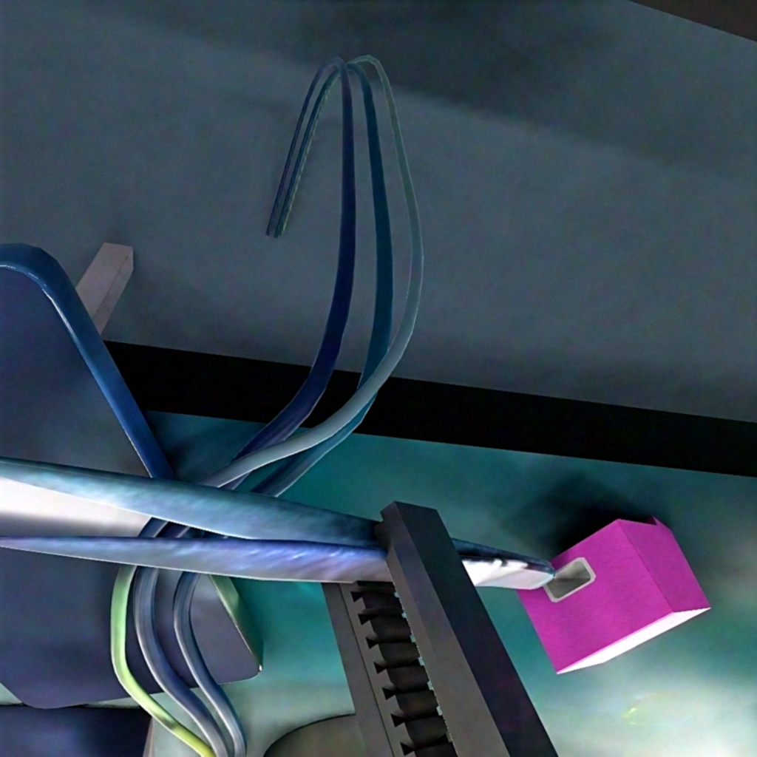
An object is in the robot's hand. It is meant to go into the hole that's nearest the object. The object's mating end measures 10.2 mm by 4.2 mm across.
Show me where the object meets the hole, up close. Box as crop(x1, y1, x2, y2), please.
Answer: crop(460, 520, 610, 670)
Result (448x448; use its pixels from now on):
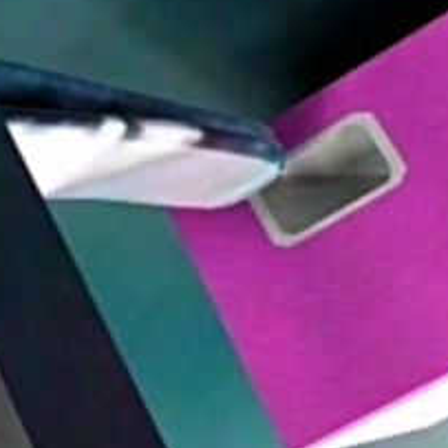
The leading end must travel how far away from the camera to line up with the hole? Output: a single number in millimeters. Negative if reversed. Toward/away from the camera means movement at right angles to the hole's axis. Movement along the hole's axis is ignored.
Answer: -4.3
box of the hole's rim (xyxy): [252, 116, 395, 242]
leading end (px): (252, 171)
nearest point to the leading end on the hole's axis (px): (301, 179)
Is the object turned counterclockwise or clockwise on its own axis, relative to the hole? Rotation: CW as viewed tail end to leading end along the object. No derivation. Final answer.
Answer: counterclockwise
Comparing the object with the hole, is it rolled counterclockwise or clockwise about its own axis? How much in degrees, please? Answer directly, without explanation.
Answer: 3 degrees counterclockwise
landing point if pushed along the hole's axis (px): (274, 171)
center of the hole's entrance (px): (322, 179)
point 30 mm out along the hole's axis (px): (140, 182)
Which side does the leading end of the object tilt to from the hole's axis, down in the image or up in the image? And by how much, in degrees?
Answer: 4 degrees down
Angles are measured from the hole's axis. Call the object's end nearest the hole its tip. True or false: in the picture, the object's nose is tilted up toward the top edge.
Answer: False
